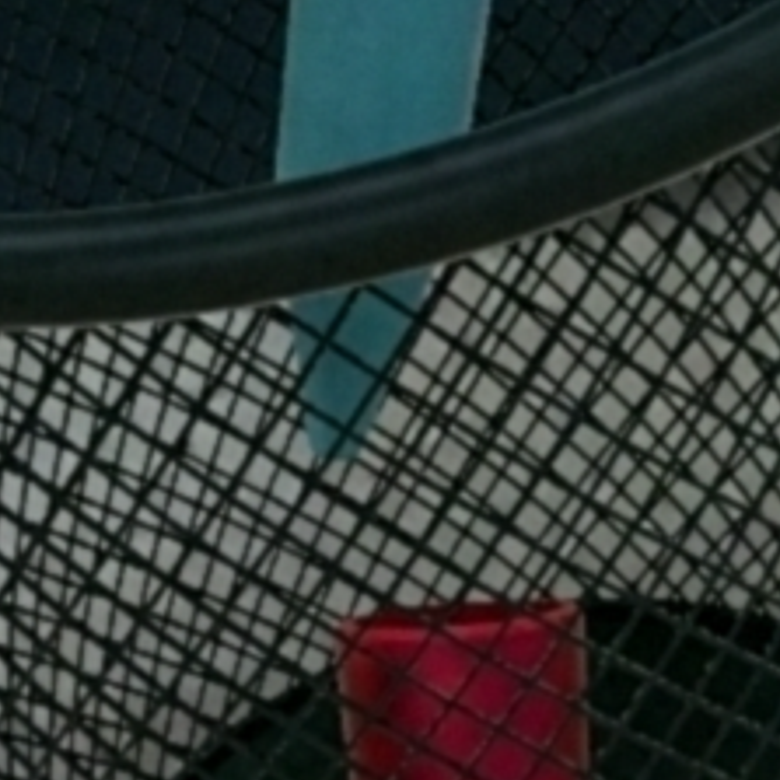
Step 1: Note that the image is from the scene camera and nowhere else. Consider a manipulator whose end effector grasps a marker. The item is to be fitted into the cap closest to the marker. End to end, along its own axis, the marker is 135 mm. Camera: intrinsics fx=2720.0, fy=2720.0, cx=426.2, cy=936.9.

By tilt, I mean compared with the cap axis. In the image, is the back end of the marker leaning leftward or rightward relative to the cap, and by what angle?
Rightward, 12°

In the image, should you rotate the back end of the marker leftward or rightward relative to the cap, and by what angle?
Leftward, 12°

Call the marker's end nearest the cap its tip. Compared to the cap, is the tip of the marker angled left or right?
Left.

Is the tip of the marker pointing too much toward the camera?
No

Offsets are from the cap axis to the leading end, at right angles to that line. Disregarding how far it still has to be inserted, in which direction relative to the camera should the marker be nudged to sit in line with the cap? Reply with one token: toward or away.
away

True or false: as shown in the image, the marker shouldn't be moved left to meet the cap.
True

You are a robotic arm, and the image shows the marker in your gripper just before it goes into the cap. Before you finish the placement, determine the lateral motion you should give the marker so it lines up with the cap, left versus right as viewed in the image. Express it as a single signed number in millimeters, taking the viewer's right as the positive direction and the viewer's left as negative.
+7.1 mm

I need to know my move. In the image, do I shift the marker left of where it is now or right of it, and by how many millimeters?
Right of it, 7.1 mm
